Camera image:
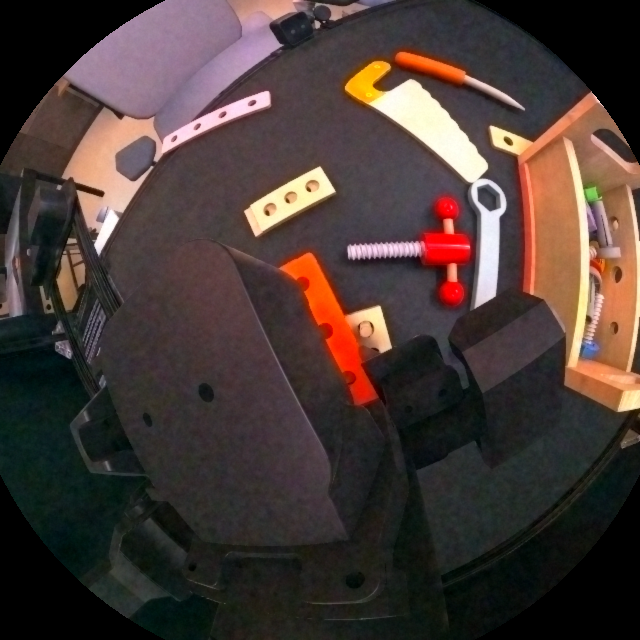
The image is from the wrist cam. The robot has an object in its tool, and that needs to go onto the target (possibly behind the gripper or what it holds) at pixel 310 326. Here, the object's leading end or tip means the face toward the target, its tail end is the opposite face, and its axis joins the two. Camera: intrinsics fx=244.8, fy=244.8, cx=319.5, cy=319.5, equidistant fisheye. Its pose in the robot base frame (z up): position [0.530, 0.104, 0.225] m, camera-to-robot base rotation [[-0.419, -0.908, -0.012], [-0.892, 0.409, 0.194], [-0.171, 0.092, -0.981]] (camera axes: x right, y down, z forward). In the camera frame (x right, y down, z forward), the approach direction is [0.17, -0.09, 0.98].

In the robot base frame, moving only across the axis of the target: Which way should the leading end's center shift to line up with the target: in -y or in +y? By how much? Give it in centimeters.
1.60 cm +y
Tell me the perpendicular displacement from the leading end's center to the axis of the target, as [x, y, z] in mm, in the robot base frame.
[7.7, 16.0, 0.0]
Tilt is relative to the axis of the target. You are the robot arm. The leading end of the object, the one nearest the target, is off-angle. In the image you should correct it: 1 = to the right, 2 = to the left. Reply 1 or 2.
2
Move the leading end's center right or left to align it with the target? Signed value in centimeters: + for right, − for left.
-1.77
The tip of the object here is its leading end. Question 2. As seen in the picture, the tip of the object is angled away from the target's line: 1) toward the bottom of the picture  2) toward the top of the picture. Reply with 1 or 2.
1
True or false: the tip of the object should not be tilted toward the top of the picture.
False
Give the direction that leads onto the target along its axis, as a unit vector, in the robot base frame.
[0.00, 0.00, -1.00]
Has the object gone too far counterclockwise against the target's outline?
Yes
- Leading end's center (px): [327, 331]
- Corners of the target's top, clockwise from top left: [266, 273], [299, 256], [356, 380], [321, 393]
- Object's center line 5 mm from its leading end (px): [326, 331]
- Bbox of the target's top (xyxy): [266, 256, 356, 393]
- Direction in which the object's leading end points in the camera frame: [0.25, 0.01, 0.97]
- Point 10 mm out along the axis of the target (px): [307, 328]
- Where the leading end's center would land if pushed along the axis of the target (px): [332, 327]
